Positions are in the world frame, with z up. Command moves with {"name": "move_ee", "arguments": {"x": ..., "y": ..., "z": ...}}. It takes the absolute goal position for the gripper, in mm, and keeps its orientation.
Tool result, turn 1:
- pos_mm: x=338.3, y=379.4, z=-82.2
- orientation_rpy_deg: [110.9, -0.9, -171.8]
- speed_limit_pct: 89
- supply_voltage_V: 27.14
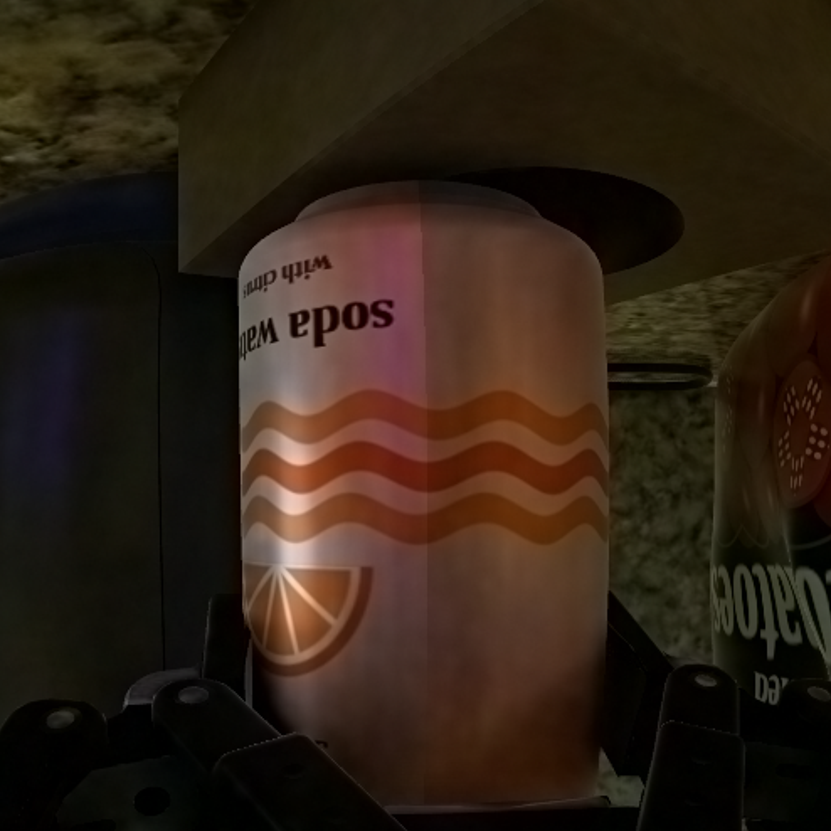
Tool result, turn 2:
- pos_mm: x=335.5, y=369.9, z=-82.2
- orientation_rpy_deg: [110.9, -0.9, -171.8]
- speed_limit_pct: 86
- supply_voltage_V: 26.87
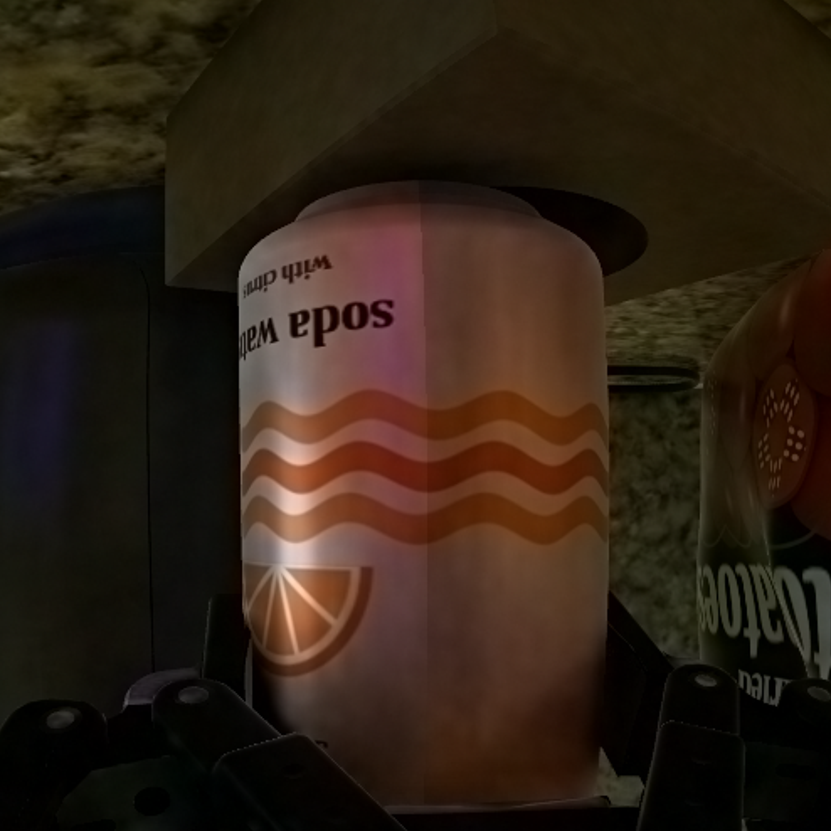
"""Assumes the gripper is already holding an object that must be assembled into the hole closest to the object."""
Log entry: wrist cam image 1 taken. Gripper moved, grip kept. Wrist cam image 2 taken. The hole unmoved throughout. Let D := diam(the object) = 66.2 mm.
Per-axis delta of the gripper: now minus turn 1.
x=-2.8, y=-9.5, z=0.0
